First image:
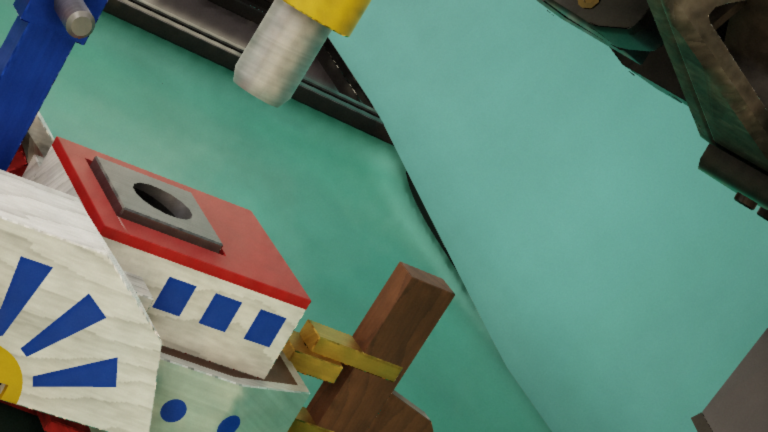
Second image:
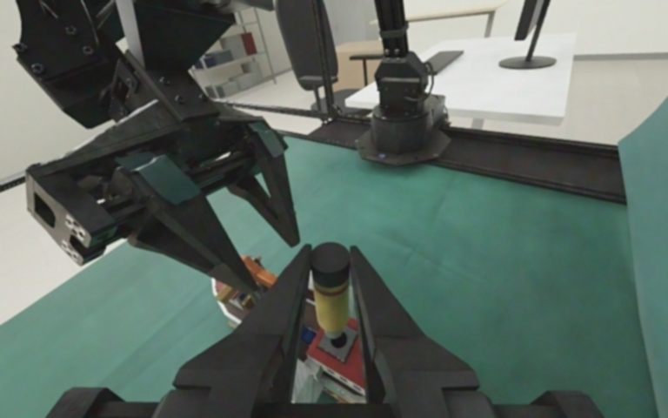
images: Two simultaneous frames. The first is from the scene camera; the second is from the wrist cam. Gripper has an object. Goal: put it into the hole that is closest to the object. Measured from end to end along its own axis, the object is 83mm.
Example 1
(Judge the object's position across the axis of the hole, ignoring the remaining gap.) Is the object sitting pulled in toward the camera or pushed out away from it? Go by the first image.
Pulled in toward the camera, 3.5 mm.
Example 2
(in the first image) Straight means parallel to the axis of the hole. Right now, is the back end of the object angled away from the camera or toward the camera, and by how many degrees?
Away from the camera, 7.1 degrees
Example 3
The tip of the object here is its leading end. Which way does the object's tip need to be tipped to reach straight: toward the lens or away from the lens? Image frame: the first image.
Away from the lens, by 7.1°.
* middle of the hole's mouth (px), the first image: (162, 201)
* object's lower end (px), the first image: (255, 93)
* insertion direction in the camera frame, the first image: [-0.50, 0.83, 0.25]
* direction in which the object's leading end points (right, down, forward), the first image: [-0.52, 0.84, 0.13]
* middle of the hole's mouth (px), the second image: (338, 339)
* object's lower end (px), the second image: (333, 330)
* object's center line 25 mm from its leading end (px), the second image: (332, 313)
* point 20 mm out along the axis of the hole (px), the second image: (335, 328)
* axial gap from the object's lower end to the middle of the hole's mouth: 32.8 mm
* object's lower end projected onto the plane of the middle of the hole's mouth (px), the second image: (339, 347)
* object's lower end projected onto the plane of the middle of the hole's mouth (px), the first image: (184, 218)
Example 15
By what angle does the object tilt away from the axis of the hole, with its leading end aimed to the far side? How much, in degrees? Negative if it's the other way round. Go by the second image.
-0.6
